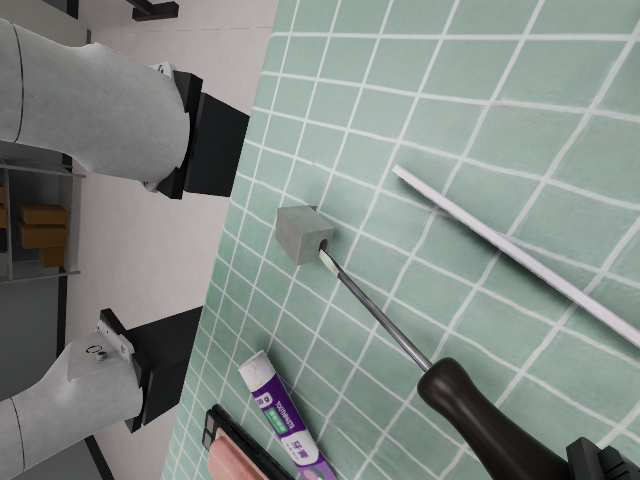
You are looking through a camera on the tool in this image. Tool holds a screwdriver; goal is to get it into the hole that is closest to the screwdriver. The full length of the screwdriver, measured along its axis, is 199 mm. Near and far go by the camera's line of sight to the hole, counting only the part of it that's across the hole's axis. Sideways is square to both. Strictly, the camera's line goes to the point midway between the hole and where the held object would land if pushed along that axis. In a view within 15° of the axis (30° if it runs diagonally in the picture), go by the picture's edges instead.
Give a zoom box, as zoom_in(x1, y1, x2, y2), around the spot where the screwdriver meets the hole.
zoom_in(260, 200, 360, 300)
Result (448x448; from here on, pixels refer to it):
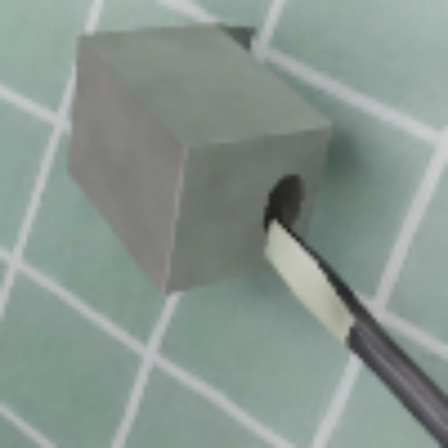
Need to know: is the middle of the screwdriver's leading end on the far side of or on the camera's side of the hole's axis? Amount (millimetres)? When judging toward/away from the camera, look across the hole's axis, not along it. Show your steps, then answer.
Leading end at (270, 236), hole at (284, 205)
Gap along the axis ≈ 10.3 mm
Pushed straight in, it lands at (240, 204)
Its miss has a component of 31.3 px towards the camera
Scale that way ≈ 3.67 px/mm
Offset = 31.3 / 3.67 = 8.5 mm
So: 8.5 mm to the camera's side
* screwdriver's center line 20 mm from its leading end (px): (337, 307)
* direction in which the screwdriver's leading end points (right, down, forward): [-0.53, -0.53, 0.66]
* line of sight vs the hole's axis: 49°
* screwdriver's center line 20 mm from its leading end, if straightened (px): (336, 305)
